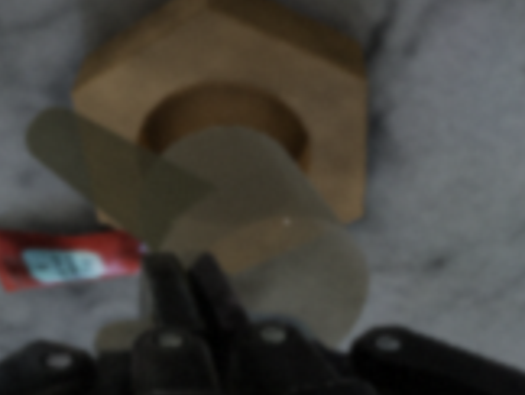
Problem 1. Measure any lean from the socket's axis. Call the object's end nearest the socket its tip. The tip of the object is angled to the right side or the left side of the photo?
It is angled to the left side.
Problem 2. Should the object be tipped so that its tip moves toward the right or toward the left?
Its tip should move toward the right.
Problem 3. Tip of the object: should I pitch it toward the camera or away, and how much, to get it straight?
Toward, 10°
